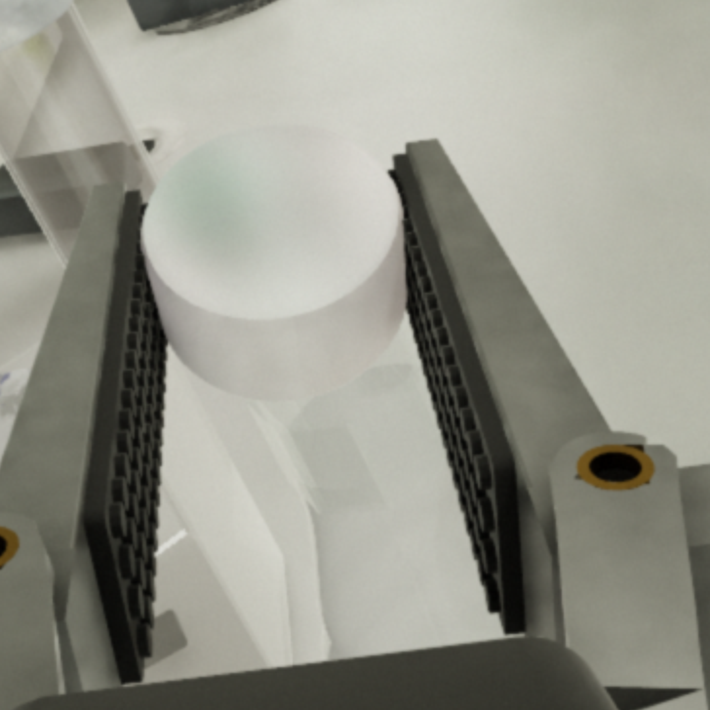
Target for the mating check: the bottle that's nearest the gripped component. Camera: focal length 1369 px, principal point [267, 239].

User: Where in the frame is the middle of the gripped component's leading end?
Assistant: [284, 304]
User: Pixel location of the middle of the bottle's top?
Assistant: [337, 366]
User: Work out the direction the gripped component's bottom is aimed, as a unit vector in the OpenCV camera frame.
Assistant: [0.10, 0.64, 0.76]
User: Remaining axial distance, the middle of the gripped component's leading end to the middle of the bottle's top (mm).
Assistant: 12.0 mm
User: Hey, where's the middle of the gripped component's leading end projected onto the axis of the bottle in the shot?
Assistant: [305, 298]
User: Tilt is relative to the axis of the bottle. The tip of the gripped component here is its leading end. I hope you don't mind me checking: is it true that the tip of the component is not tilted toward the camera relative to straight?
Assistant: Yes
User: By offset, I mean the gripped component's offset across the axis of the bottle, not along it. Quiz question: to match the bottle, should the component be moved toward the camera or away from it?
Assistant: Toward it
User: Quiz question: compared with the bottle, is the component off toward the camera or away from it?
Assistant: Away from it
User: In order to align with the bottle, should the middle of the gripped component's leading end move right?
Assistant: yes
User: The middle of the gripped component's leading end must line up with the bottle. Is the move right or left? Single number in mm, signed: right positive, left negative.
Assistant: 3.0
